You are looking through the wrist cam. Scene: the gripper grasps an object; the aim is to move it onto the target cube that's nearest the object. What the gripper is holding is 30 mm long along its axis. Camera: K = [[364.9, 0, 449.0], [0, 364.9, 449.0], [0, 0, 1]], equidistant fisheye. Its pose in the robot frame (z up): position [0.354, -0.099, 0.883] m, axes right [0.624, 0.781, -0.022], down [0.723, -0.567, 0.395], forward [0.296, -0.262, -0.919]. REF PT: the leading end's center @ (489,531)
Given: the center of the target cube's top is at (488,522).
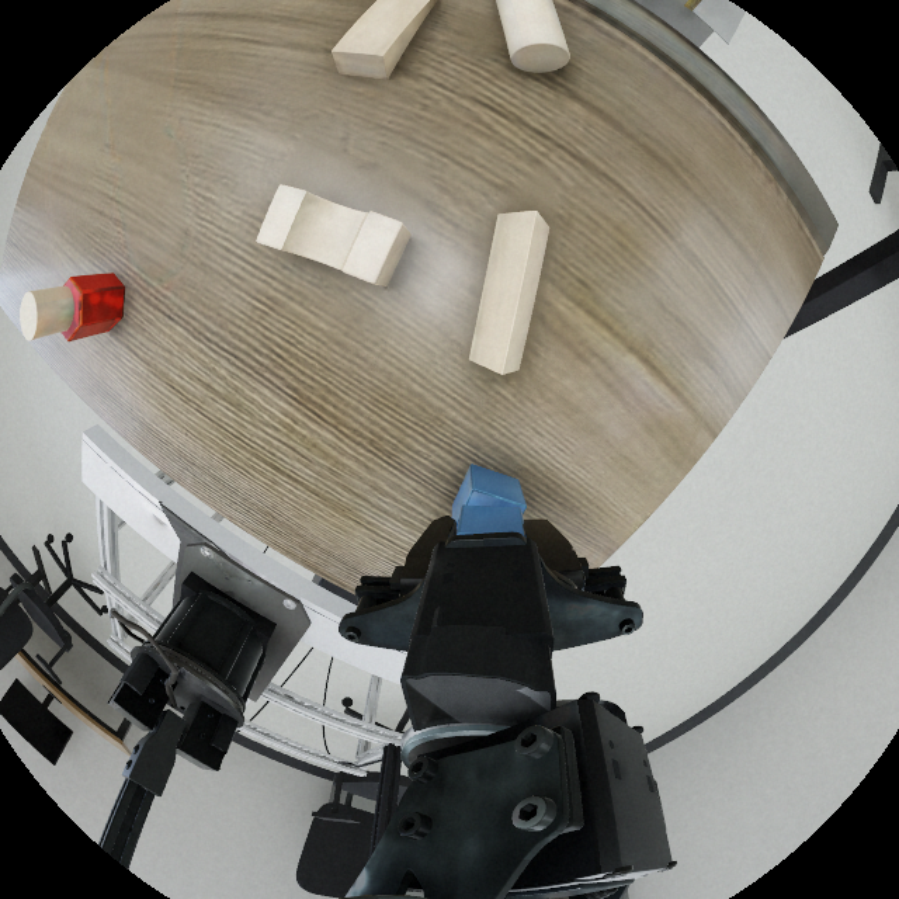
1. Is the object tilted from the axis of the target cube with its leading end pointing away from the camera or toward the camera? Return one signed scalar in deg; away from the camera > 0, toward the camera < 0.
+8
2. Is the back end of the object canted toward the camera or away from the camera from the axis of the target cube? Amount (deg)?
Toward, 8 degrees
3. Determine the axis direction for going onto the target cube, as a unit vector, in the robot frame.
[0.00, 0.00, -1.00]
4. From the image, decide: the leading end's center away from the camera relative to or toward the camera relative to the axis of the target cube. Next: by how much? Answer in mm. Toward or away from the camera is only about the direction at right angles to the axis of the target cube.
Away, 3 mm
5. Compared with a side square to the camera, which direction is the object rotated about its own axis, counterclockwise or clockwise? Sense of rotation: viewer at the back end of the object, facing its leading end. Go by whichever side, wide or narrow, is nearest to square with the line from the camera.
Clockwise
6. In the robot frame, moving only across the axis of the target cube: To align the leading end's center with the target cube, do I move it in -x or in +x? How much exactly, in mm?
-x, 2 mm
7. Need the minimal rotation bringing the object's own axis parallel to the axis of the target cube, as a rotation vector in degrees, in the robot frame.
[1, 9, 0]
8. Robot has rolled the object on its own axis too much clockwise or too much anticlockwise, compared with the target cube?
anticlockwise
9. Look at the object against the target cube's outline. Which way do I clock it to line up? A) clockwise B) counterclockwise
A
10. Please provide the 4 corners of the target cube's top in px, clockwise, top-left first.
(472,488), (528,506), (503,551), (450,536)
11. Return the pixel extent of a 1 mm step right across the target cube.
2.0
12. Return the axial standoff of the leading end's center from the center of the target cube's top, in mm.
4 mm
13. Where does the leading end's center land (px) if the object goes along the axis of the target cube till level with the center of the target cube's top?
(489,526)
